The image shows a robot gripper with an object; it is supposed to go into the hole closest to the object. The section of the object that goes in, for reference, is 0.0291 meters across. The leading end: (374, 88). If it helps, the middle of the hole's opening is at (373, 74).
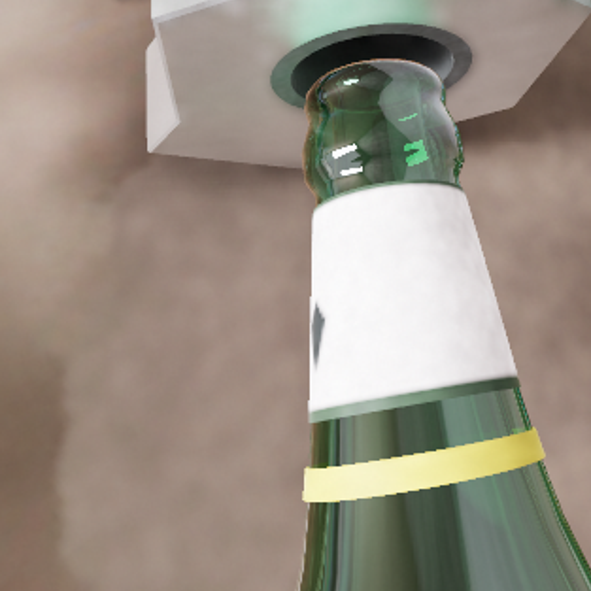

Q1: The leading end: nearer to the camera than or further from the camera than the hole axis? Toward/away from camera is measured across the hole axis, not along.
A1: further
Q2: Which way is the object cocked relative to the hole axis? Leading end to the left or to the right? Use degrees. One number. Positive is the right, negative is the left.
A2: +1
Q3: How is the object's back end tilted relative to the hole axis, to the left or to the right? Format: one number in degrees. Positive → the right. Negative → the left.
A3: -1
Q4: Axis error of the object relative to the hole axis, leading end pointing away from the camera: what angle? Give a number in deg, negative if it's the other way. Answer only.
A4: +1
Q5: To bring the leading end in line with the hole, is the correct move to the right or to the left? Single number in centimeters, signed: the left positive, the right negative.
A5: -0.02
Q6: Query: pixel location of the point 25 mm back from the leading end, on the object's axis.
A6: (391, 215)
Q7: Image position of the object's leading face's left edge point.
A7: (306, 98)
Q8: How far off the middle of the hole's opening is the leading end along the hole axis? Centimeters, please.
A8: 0.18 cm
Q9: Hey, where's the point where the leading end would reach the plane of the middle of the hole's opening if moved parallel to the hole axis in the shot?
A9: (373, 80)
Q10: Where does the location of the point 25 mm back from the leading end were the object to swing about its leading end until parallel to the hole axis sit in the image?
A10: (392, 216)
